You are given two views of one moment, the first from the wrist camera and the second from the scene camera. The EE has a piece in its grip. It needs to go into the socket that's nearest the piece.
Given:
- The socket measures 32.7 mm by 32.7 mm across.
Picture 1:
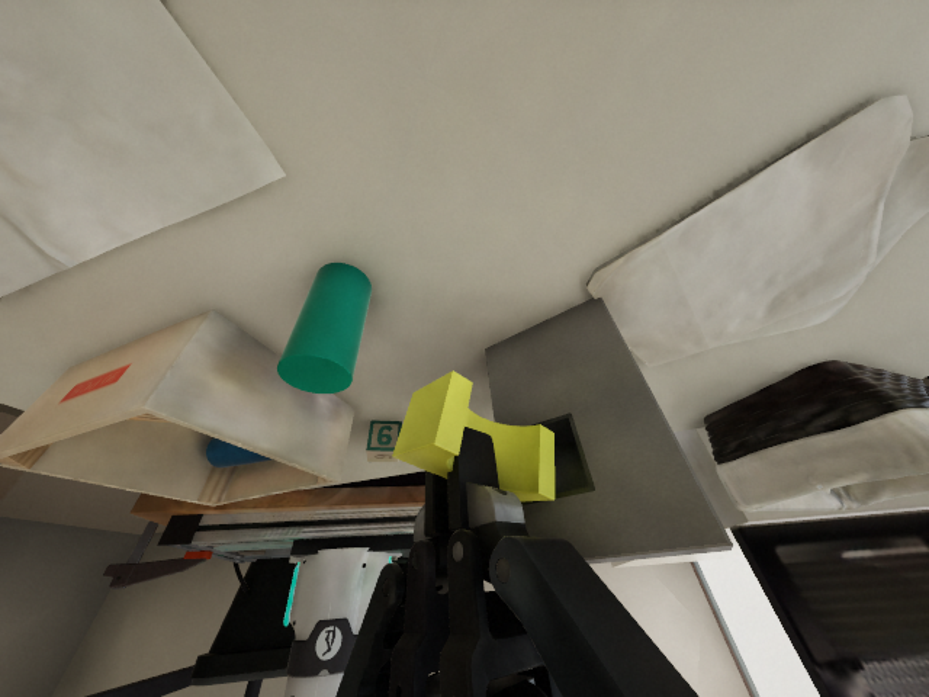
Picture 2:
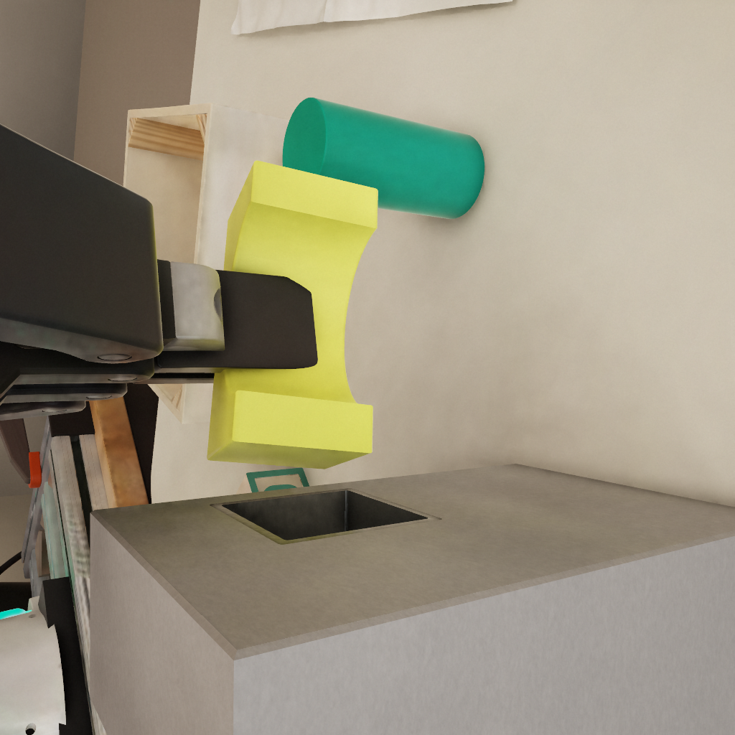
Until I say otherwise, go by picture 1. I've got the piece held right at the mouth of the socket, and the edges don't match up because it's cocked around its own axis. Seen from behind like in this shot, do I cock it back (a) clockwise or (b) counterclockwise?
b
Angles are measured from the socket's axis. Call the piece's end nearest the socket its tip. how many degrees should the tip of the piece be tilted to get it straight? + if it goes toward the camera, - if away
-17°
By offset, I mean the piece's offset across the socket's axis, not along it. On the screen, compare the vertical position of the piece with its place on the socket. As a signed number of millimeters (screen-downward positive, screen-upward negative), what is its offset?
+8.1 mm
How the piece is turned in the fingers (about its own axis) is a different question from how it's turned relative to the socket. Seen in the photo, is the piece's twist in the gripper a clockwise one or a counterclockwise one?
It's a clockwise twist.
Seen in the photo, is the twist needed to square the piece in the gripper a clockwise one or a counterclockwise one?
It's a counterclockwise twist.
